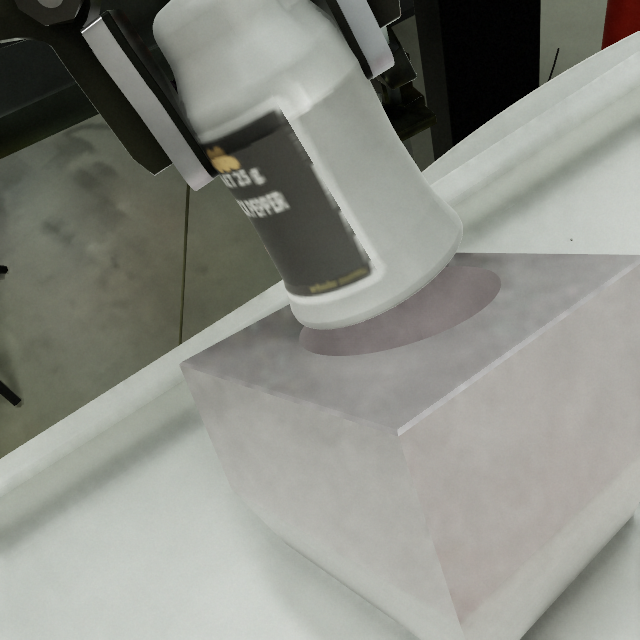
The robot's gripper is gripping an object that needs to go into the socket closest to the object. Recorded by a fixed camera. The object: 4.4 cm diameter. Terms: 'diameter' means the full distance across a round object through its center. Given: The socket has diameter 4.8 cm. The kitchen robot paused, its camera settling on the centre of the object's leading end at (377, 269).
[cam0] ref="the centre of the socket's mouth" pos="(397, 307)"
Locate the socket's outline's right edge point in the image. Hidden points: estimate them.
(498, 276)
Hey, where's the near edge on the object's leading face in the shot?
(392, 309)
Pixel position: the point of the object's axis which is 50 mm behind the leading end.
(262, 77)
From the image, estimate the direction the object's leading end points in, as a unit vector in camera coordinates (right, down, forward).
[0.50, 0.76, 0.42]
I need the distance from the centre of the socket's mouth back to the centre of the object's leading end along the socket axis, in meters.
0.0091 m
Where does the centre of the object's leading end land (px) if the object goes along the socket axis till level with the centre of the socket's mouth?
(388, 304)
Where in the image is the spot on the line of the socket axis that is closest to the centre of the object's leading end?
(386, 271)
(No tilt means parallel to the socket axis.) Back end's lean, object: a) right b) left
b
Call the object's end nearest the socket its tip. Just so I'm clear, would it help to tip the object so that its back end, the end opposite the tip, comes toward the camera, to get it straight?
No
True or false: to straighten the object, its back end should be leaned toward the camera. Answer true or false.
false
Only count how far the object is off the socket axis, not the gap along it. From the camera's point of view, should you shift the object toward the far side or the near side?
The near side
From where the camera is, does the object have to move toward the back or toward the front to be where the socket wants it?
front
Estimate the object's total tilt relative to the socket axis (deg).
15°
